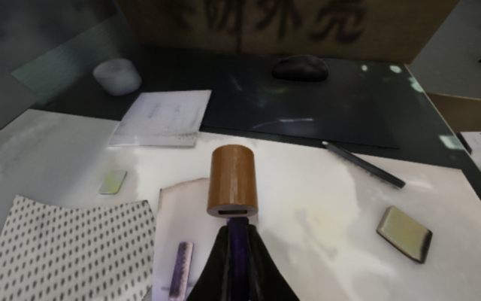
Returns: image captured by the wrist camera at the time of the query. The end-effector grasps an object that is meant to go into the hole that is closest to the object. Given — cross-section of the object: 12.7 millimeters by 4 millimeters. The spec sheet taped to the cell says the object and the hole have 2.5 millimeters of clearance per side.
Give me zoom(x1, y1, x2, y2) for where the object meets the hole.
zoom(160, 171, 290, 301)
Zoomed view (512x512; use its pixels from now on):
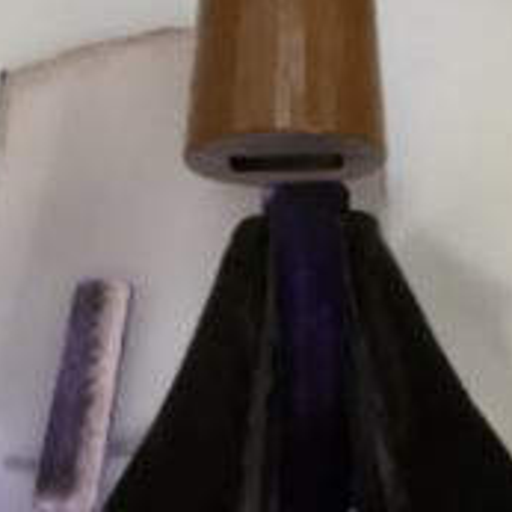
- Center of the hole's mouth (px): (286, 163)
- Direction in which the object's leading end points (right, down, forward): [-0.04, -0.94, 0.34]
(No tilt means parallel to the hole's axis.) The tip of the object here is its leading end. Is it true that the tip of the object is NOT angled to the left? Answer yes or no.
no
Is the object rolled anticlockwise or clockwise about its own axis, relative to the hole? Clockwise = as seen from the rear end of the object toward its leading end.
Clockwise
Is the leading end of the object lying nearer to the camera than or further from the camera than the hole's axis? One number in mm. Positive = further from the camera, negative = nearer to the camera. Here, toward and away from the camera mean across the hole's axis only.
-3.8
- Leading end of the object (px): (305, 181)
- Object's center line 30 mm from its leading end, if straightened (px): (307, 442)
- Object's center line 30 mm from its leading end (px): (312, 426)
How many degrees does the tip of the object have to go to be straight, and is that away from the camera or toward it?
16°, away from the camera
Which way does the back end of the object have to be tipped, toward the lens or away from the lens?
Toward the lens
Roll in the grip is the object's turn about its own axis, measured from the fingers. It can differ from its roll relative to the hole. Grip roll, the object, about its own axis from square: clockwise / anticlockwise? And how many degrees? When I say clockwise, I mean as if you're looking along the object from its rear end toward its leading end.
Clockwise, 7°
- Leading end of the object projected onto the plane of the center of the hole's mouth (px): (304, 156)
